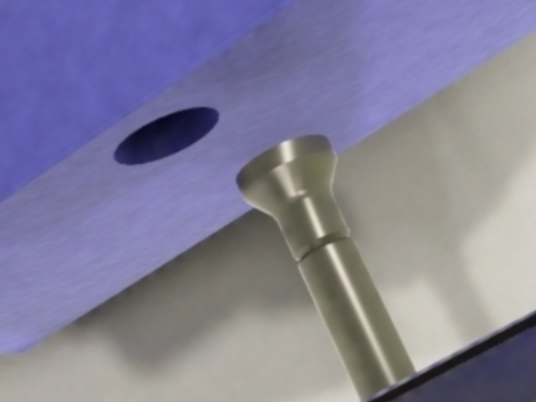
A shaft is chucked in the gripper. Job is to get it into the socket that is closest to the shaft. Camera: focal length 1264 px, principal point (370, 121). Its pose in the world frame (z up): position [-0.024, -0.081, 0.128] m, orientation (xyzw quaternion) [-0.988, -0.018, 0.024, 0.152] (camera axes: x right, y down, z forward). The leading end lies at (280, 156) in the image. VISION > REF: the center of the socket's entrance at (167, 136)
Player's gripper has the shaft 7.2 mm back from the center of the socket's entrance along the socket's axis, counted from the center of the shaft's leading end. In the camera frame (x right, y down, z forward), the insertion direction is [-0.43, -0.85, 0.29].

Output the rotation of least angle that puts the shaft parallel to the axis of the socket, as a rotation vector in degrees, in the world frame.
[1, 1, 0]
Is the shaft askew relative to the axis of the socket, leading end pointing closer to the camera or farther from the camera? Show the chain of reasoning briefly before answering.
Leading end at (280, 156)
20 mm back along its center line: (365, 337)
If it were straight, that would be at (367, 337)
The difference has a component of 0.8 px closer to the camera
At about 1.59 px/mm, that's 0.8 / 1.59 = 0.5 mm
Its tail end leans asin(0.5 / 20) = 1° that way, so its leading end points farther from the camera
So: Farther
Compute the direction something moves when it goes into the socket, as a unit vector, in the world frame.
[-0.47, 0.88, 0.00]
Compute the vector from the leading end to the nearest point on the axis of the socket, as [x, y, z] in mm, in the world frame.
[-8.3, -4.4, -0.5]
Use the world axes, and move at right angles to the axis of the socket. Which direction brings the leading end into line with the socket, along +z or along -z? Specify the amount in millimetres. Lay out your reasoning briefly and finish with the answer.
Move right ≈ -9.4 mm, along [0.88, 0.47, -0.02]
Move farther from the camera ≈ 0.7 mm, along [-0.02, -0.01, -1.00]
z: -9.4 × -0.02 + 0.7 × -1.0 = -0.5 mm
So: -z, 0.5 mm
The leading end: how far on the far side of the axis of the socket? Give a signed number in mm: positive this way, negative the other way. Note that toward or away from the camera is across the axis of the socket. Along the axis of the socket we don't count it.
-0.7
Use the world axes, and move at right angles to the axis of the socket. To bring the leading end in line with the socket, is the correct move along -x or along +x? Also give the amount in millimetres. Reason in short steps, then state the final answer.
Move right ≈ -9.4 mm, along [0.88, 0.47, -0.02]
Move farther from the camera ≈ 0.7 mm, along [-0.02, -0.01, -1.00]
x: -9.4 × 0.88 + 0.7 × -0.02 = -8.3 mm
So: -x, 8.3 mm
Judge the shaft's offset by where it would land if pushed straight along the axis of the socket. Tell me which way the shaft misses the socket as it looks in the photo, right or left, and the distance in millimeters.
Right, 9.4 millimeters
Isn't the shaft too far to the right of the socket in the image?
Yes
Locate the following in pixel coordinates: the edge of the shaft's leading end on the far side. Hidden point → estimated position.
(285, 171)
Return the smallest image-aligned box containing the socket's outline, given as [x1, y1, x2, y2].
[113, 106, 219, 165]
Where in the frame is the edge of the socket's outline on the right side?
(219, 112)
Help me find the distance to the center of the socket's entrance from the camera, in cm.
12.9 cm
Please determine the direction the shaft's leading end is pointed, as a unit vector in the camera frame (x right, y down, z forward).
[-0.43, -0.85, 0.32]
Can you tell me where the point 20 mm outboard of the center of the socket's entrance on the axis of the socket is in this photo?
(247, 314)
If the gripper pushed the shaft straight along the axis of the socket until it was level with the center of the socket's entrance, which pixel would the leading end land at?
(251, 95)
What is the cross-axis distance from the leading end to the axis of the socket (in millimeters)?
9.5 mm
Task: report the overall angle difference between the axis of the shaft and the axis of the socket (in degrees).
2°
